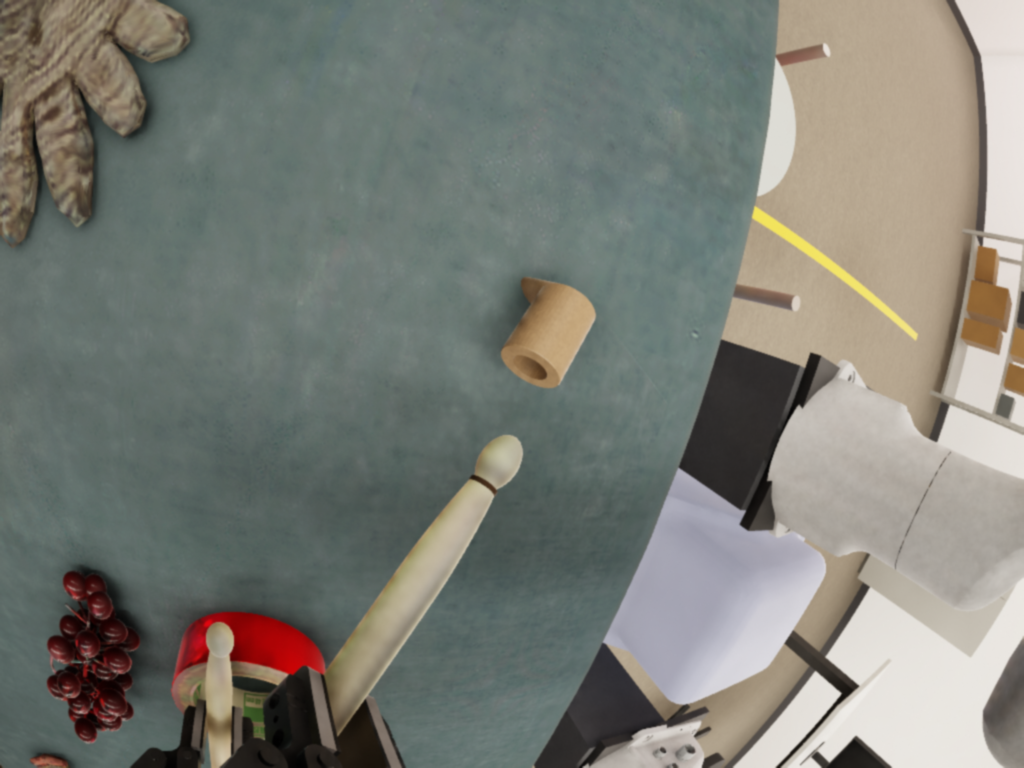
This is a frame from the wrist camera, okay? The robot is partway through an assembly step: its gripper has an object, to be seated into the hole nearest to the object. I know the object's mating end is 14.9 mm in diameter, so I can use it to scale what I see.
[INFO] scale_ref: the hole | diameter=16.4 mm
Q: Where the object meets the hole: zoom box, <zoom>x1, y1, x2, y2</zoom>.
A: <zoom>370, 270, 680, 580</zoom>
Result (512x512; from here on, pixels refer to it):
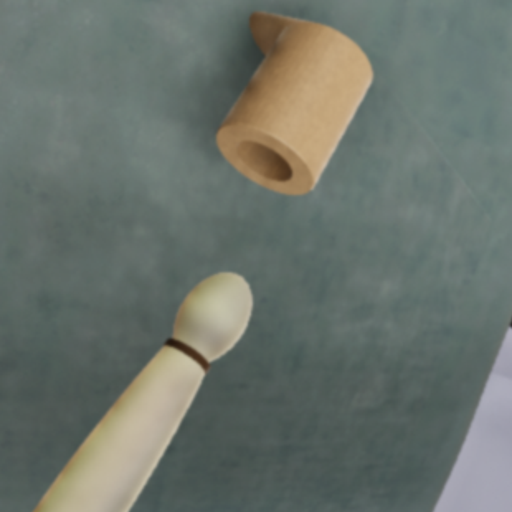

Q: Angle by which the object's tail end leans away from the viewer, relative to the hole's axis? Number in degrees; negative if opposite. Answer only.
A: -4

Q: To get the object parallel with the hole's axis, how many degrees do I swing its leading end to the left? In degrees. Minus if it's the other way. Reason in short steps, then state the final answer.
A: Leading end at (239, 277)
50 mm back along its center line: (116, 460)
If it were straight, that would be at (127, 468)
The difference has a component of 13.4 px to the left
At about 4.74 px/mm, that's 13.4 / 4.74 = 2.8 mm
Its tail end leans asin(2.8 / 50) = 3° that way, so its leading end points to the right
Answer: 3

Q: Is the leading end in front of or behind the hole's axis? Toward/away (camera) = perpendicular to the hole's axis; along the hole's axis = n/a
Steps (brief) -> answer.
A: Leading end at (239, 277), hole at (264, 161)
Gap along the axis ≈ 33.5 mm
Pushed straight in, it lands at (304, 164)
Its miss has a component of 18.2 px toward the viewer
Scale that way ≈ 1.78 px/mm
Offset = 18.2 / 1.78 = 10.2 mm
Answer: in front

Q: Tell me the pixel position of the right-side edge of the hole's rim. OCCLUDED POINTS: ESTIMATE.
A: (291, 177)

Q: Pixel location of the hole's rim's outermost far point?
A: (257, 173)

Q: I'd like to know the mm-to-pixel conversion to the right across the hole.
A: 3.9

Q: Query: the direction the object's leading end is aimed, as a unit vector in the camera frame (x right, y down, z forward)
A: [0.52, -0.73, 0.44]
